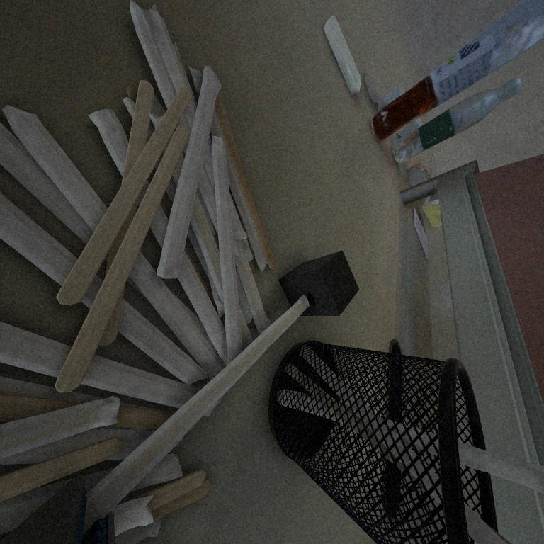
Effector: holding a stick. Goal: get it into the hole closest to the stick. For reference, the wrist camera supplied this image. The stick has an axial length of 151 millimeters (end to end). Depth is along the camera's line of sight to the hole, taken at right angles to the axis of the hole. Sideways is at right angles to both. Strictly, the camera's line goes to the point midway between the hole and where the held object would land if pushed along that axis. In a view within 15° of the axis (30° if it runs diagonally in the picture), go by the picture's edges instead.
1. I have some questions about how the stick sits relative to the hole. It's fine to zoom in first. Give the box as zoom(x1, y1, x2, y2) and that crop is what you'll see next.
zoom(240, 250, 340, 350)
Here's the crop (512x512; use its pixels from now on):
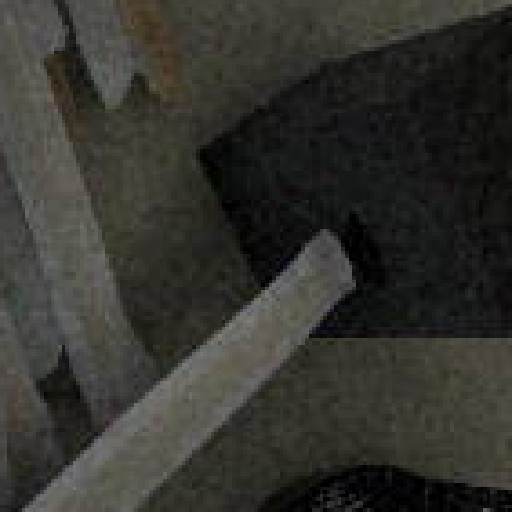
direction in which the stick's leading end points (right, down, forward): [0.66, -0.41, 0.63]
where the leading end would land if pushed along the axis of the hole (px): [345, 252]
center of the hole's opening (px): [365, 250]
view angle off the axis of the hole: 46.4°
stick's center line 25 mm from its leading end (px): [241, 352]
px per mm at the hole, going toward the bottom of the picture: 7.0
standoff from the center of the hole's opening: 0.10 cm
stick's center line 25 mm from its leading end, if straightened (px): [240, 351]
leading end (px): [341, 255]

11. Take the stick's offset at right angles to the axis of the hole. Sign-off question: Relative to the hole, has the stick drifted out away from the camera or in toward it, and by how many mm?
Out away from the camera, 3.3 mm

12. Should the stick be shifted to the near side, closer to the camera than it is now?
Yes
